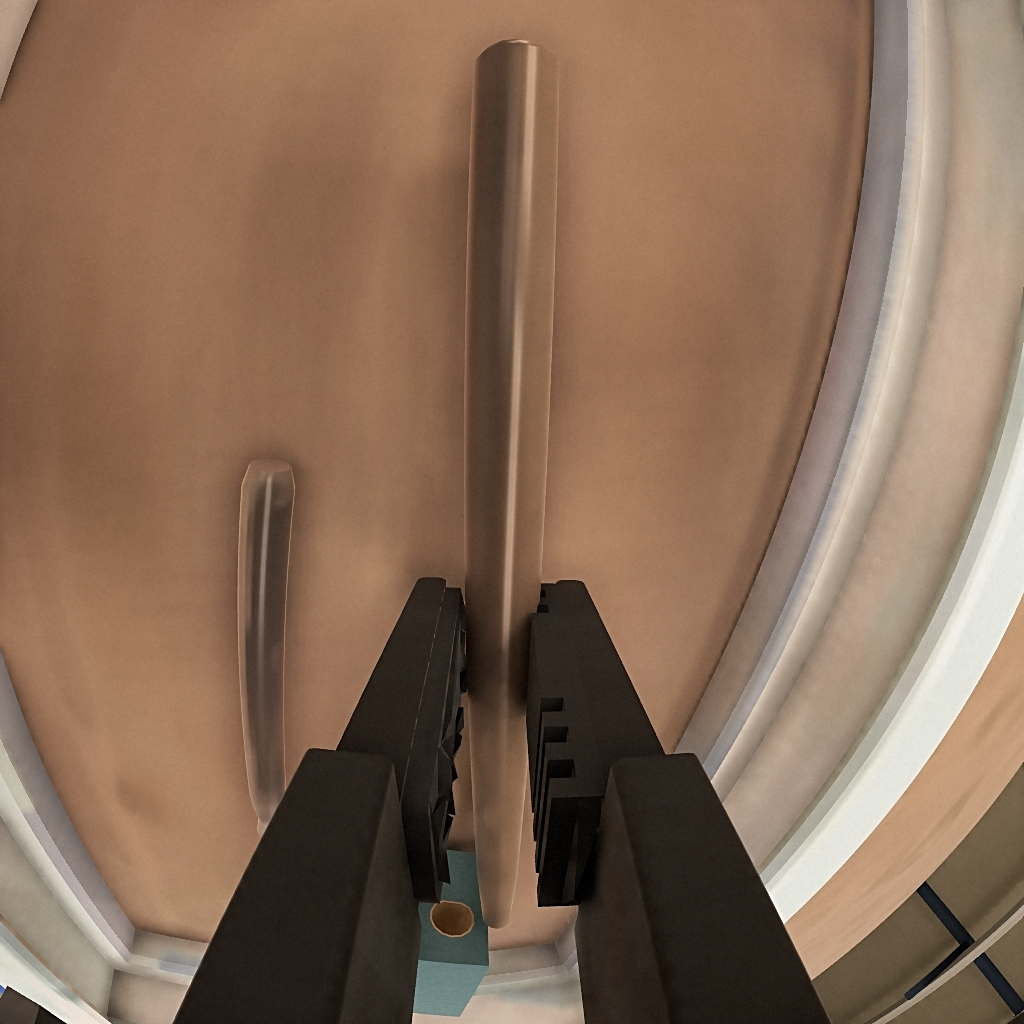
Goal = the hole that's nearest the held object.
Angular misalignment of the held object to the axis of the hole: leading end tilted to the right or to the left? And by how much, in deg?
11° right
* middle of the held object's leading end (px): [496, 920]
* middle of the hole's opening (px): [451, 917]
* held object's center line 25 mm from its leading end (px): [497, 859]
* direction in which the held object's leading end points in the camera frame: [-0.03, 0.95, 0.32]
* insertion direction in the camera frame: [-0.21, 0.92, 0.32]
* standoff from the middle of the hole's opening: 0.3 cm
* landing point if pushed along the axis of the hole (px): [493, 925]
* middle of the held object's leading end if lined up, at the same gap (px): [453, 912]
